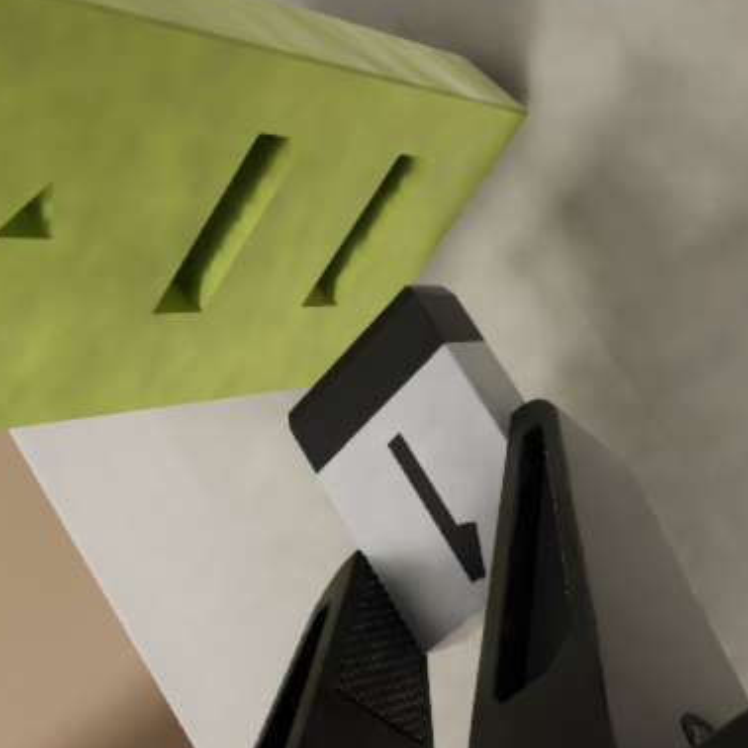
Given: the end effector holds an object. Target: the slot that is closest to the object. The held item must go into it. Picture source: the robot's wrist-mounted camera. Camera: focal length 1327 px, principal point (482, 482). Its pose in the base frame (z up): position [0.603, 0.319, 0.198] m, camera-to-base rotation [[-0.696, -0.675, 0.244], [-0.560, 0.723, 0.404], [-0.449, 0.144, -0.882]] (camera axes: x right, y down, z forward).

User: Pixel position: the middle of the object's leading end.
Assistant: (362, 350)

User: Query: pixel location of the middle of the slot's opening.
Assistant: (228, 227)

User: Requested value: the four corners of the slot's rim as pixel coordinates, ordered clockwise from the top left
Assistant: (259, 132), (307, 140), (201, 311), (151, 314)

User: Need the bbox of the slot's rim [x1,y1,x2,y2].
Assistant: [151, 132, 307, 314]

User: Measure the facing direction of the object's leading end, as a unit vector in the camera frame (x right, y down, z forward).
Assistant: [-0.52, -0.82, 0.26]

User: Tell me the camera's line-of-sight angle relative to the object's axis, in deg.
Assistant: 67

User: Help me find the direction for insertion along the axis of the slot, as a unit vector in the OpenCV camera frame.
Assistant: [-0.70, -0.68, 0.24]

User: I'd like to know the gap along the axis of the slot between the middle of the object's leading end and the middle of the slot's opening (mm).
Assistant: 25.9

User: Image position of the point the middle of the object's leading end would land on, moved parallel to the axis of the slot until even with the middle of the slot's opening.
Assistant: (223, 216)

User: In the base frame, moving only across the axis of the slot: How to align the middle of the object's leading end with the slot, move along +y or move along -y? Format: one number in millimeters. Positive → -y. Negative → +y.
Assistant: -1.7

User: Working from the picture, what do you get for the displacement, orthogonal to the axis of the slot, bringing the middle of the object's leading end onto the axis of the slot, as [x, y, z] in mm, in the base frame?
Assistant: [0.0, 1.7, -2.5]

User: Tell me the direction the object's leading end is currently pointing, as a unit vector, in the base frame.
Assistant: [0.97, -0.20, -0.12]

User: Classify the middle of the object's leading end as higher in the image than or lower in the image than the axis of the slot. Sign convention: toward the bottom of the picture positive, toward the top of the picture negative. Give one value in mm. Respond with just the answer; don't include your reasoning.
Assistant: -0.5

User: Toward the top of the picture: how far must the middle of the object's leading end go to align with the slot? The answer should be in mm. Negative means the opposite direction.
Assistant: -0.5

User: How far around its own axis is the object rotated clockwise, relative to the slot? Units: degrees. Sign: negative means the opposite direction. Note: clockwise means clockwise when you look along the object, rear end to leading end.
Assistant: -6

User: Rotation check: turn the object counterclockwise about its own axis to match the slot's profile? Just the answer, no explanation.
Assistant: No

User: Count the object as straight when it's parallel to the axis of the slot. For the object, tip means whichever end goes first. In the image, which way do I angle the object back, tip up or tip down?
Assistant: Tip down

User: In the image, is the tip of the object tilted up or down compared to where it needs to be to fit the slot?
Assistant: up

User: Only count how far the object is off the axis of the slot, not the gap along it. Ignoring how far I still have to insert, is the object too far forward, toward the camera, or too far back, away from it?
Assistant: It's too far forward.

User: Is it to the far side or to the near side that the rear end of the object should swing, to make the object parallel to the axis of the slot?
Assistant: Far side

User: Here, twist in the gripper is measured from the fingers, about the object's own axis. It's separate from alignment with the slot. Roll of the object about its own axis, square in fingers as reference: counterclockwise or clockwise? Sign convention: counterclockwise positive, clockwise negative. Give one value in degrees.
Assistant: 7

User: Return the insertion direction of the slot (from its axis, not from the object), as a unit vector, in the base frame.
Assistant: [1.00, 0.00, 0.00]

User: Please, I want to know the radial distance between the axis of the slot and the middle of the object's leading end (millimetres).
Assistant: 3.0
